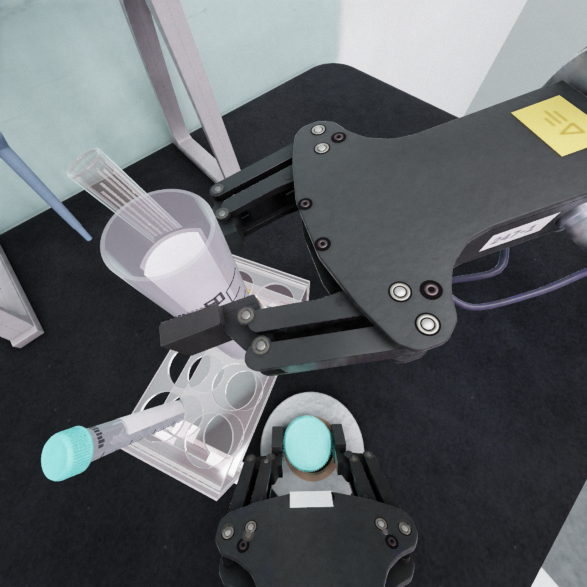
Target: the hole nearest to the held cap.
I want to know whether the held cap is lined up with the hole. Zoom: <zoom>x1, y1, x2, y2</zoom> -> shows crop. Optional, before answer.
<zoom>250, 370, 390, 510</zoom>
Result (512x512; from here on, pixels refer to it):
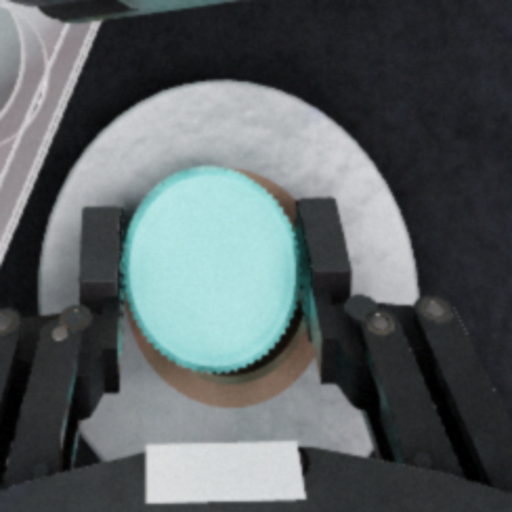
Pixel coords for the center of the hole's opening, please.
(227, 282)
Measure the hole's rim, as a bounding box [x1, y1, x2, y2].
[142, 187, 313, 384]
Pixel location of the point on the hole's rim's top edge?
(224, 187)
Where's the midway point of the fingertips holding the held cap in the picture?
(208, 217)
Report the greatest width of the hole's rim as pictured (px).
197
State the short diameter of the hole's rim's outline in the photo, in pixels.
170
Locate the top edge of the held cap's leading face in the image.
(207, 166)
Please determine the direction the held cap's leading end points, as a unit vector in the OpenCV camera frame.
[0.01, 0.45, 0.89]
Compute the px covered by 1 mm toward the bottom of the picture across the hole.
5.7
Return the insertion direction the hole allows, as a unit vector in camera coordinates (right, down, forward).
[0.02, 0.42, 0.91]
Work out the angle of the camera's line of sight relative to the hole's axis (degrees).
6
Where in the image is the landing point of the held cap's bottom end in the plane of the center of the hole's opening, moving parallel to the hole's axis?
(208, 257)
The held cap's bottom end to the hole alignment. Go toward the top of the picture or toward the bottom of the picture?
down
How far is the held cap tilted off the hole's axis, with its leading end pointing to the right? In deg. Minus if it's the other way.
-1
